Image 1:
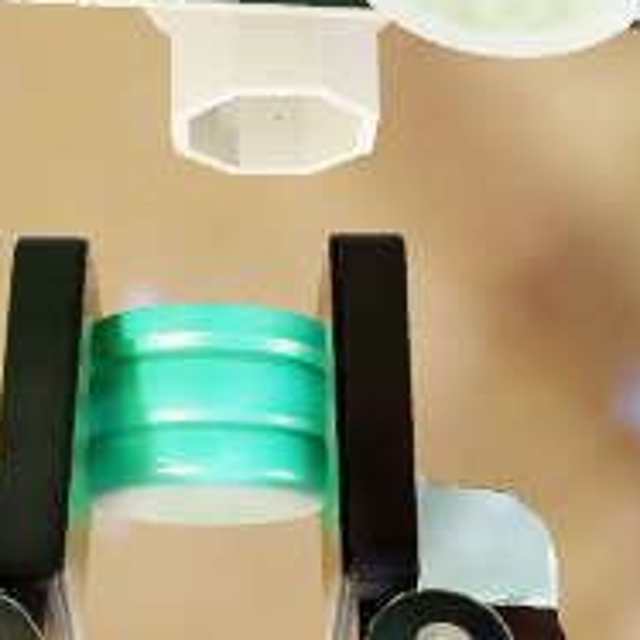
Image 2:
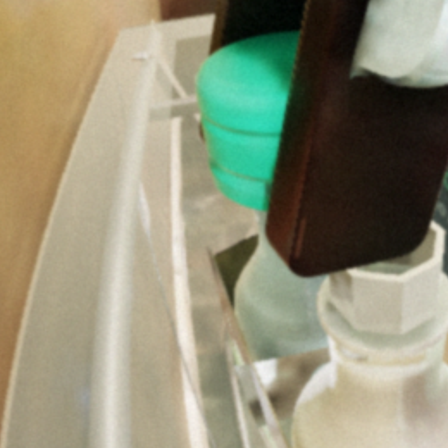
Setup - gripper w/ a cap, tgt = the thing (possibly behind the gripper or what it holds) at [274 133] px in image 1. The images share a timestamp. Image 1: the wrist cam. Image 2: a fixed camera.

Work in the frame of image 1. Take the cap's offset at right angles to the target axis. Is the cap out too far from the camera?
Yes
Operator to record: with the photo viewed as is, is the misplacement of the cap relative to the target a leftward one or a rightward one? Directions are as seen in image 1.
Leftward
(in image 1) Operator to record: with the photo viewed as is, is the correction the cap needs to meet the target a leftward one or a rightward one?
Rightward
